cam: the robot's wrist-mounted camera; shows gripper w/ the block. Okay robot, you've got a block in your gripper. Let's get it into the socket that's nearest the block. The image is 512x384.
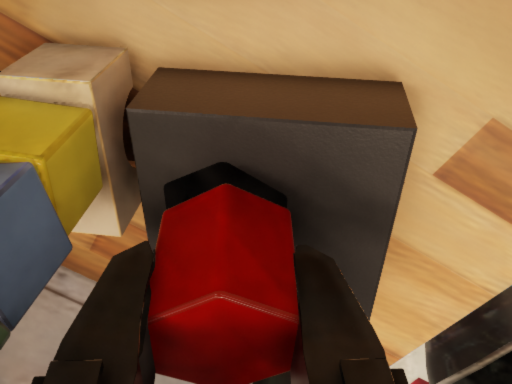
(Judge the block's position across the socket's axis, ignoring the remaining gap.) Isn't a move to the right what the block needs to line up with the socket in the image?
No
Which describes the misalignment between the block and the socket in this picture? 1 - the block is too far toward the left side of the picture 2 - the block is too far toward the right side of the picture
2
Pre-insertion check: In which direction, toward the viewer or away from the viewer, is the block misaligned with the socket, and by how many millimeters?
Toward the viewer, 1 mm
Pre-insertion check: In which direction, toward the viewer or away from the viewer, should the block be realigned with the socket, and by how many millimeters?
Away from the viewer, 1 mm
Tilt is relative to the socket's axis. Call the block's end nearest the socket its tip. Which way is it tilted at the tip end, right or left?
left
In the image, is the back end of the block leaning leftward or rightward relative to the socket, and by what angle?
Rightward, 10°
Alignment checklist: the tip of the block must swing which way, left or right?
right
